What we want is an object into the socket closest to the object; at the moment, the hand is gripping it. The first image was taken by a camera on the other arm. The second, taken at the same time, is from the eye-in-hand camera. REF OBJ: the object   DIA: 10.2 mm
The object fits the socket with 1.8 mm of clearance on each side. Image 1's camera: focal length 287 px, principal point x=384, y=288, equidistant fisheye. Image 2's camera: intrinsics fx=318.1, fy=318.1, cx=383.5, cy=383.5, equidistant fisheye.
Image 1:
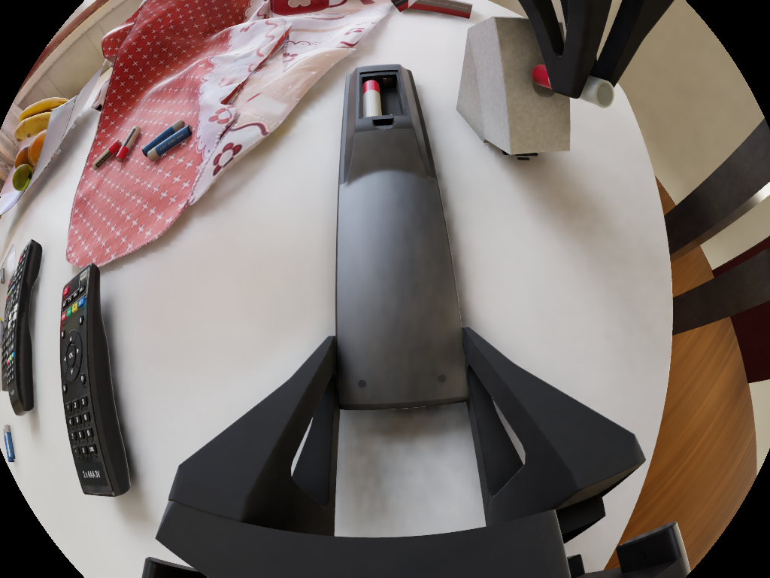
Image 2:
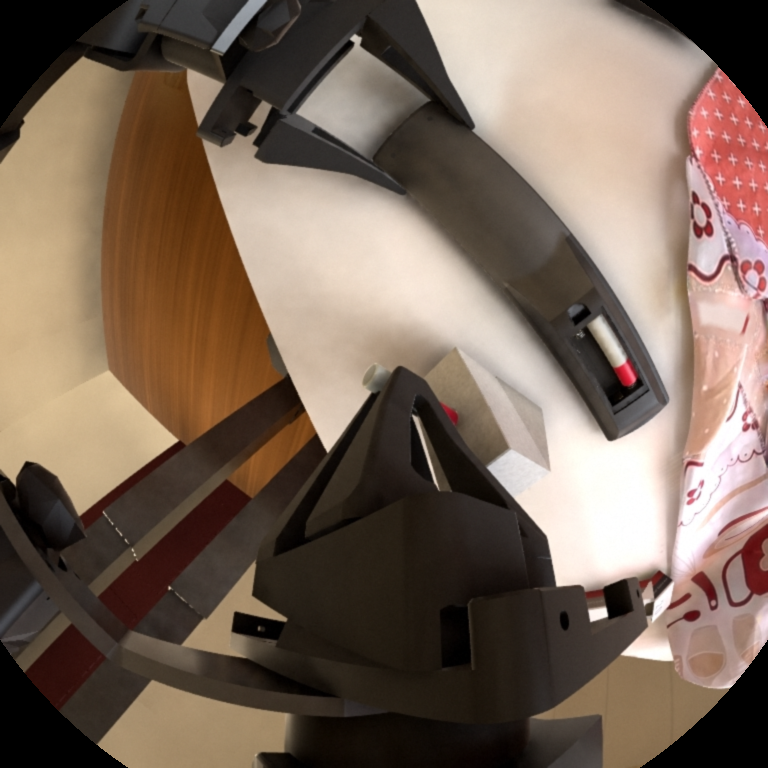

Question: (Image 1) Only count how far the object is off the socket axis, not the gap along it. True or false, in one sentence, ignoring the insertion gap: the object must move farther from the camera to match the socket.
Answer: True, it must move farther from the camera.
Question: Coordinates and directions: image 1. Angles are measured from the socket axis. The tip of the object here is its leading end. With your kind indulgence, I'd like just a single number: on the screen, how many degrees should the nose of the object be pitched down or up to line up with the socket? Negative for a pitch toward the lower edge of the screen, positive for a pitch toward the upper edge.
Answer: -5.5°
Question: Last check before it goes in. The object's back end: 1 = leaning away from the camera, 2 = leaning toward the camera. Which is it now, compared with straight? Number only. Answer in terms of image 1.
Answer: 1
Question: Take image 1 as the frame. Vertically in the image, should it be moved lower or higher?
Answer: Lower
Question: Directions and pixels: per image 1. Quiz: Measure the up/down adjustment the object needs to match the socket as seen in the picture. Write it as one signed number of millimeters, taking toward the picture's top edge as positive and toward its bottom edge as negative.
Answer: -4.3 mm
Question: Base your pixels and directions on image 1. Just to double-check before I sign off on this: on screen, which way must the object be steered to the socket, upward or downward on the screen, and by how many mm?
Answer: Downward, 4.3 mm
